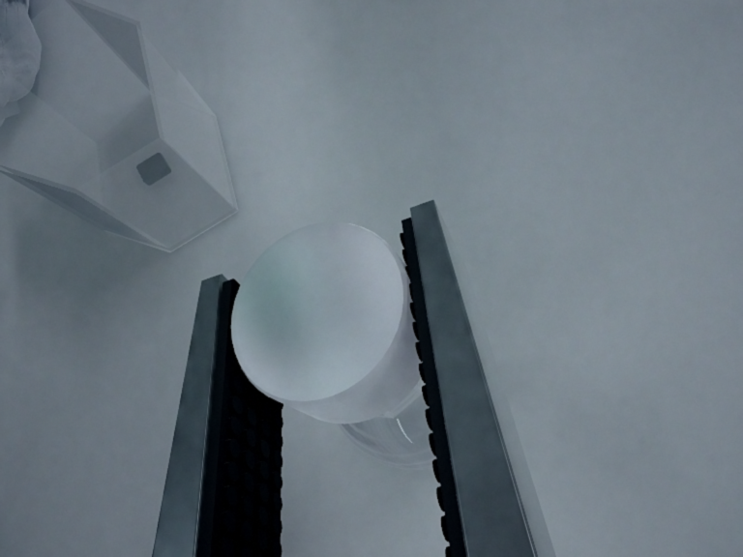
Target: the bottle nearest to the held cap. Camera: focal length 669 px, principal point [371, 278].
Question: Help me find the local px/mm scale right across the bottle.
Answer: 3.9
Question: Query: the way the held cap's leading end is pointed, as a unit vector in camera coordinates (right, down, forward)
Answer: [0.35, 0.38, 0.86]
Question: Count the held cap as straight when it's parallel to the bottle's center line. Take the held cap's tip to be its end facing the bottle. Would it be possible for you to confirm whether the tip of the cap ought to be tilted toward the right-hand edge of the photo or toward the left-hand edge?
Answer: It ought to be tilted toward the left-hand edge.
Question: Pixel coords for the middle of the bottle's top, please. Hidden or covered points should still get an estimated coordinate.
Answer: [368, 362]
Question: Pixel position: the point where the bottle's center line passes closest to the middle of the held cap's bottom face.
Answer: [332, 335]
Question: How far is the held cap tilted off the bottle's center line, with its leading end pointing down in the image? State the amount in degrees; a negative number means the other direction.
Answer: 9
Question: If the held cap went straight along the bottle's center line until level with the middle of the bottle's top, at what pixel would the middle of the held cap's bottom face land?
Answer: [385, 365]
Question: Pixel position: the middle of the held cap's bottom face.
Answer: [354, 339]
